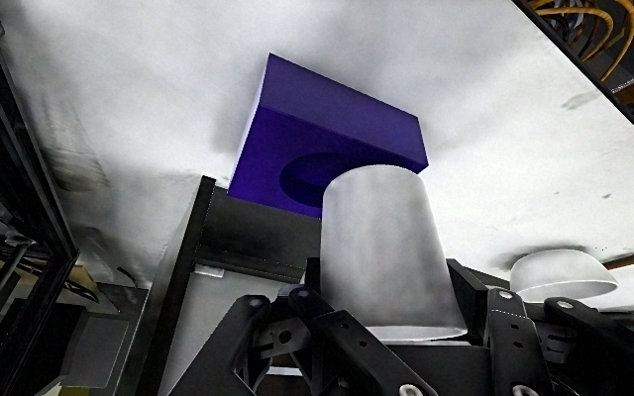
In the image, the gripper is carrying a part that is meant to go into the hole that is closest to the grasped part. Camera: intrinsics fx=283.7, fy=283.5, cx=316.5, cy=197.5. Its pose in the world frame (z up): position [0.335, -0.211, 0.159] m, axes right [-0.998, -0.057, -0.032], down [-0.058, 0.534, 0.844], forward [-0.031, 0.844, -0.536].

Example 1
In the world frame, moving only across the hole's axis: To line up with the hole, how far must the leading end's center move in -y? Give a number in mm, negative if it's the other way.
-12.4

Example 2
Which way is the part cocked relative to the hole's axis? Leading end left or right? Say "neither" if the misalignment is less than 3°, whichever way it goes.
neither

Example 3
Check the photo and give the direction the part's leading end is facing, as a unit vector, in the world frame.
[0.02, -0.02, -1.00]

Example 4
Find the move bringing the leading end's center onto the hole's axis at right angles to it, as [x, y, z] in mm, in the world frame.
[28.5, 12.4, 0.0]

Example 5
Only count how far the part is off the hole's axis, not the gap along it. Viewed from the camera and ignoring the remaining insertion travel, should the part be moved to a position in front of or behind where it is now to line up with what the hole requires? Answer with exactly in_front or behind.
behind

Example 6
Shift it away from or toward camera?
Away

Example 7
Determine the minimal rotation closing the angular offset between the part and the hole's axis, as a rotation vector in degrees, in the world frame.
[1, 1, 0]
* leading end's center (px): [372, 192]
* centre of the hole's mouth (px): [326, 184]
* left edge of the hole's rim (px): [280, 185]
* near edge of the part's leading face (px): [375, 162]
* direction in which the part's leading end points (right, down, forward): [0.01, -0.86, 0.52]
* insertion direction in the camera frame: [0.03, -0.84, 0.54]
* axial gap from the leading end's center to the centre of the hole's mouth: 12.8 mm
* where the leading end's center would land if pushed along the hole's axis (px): [371, 175]
